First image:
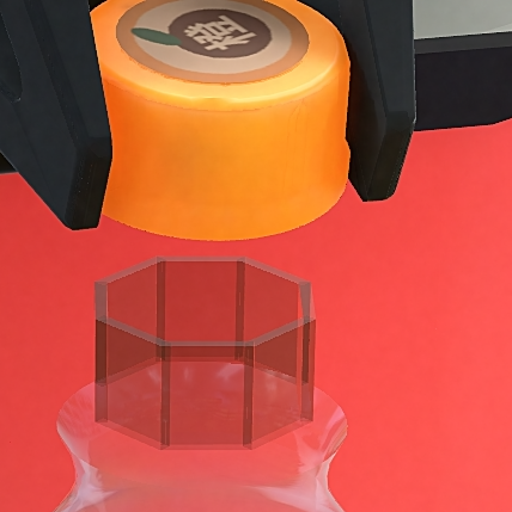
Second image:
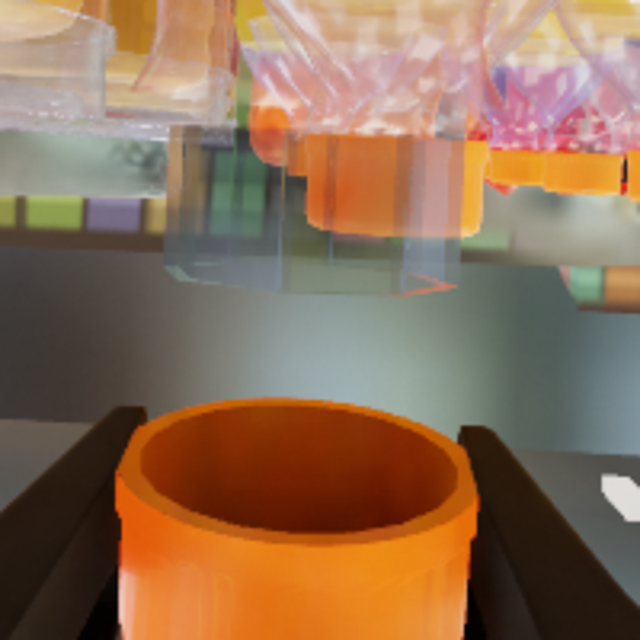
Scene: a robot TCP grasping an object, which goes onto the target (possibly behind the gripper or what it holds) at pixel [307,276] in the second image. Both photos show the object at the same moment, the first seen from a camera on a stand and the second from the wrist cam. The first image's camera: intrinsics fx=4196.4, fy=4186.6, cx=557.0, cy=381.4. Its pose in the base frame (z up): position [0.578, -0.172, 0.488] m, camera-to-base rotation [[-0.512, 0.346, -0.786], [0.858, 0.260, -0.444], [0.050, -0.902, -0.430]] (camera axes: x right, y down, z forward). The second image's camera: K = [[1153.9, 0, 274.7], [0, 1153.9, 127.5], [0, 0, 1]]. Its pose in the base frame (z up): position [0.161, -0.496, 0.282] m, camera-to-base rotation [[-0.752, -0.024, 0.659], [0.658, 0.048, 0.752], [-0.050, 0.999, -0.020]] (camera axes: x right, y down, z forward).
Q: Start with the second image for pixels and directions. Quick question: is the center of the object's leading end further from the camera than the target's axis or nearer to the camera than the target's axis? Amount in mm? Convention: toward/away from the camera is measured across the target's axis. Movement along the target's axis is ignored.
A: 0.6 mm nearer
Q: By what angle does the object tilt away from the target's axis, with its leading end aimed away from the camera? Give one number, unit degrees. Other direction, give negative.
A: -7.6
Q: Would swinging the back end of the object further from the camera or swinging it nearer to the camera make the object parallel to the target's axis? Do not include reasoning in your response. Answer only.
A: nearer
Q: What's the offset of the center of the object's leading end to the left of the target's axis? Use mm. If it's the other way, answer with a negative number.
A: 0.0
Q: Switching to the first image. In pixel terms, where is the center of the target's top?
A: [204, 300]
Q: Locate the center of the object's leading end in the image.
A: [205, 166]
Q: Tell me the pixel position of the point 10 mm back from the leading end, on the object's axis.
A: [209, 87]
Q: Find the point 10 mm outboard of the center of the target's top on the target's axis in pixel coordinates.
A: [205, 218]
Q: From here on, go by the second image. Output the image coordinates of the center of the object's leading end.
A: [298, 460]
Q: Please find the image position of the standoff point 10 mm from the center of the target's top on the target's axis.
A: [301, 390]
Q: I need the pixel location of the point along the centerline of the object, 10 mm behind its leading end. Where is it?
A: [292, 569]
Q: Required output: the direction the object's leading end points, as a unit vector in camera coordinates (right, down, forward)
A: [0.05, -0.99, -0.11]
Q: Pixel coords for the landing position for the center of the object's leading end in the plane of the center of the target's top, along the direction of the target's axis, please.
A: [307, 277]
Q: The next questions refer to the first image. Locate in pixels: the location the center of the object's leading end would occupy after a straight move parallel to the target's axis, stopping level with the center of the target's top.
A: [203, 298]
